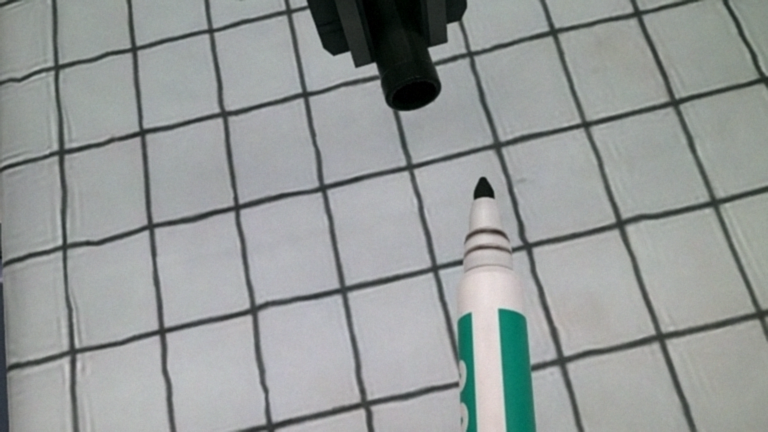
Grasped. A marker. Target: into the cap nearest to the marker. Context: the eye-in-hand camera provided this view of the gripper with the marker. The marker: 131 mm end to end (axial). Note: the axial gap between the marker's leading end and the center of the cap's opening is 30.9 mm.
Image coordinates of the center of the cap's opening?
[414, 95]
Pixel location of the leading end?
[482, 177]
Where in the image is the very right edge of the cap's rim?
[436, 87]
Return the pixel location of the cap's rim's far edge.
[418, 106]
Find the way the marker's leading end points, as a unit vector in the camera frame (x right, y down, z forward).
[0.01, -0.85, 0.52]
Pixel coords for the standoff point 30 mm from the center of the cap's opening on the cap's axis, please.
[443, 188]
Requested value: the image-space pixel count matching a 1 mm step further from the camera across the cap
1.9
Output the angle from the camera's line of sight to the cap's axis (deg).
58°
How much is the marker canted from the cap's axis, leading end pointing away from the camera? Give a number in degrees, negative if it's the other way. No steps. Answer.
+9
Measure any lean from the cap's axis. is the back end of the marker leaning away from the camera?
no
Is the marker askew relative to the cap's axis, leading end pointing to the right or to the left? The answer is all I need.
right
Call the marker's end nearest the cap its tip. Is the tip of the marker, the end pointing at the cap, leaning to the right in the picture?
Yes
